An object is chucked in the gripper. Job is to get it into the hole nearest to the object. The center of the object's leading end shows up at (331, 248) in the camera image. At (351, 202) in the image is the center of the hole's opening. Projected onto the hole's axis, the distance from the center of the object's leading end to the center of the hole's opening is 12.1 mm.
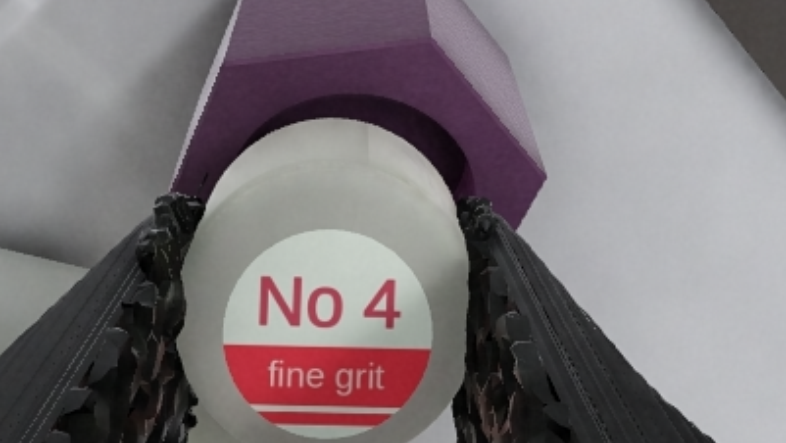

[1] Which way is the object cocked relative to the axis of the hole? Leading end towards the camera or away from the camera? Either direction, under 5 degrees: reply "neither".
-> away

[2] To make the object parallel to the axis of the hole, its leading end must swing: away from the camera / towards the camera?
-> towards

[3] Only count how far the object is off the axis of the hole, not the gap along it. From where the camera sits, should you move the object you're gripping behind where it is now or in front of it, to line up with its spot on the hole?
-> Behind

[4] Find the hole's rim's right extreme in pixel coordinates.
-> (475, 206)

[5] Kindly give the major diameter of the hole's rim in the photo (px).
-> 249 px

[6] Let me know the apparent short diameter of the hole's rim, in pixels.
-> 208 px

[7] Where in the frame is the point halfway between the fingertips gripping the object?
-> (330, 246)

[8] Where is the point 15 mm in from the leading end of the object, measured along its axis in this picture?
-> (327, 306)

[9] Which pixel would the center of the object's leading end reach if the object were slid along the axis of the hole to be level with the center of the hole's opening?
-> (334, 184)

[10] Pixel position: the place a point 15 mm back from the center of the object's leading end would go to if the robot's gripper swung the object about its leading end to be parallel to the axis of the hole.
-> (326, 352)

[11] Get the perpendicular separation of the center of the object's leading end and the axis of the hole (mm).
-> 4 mm
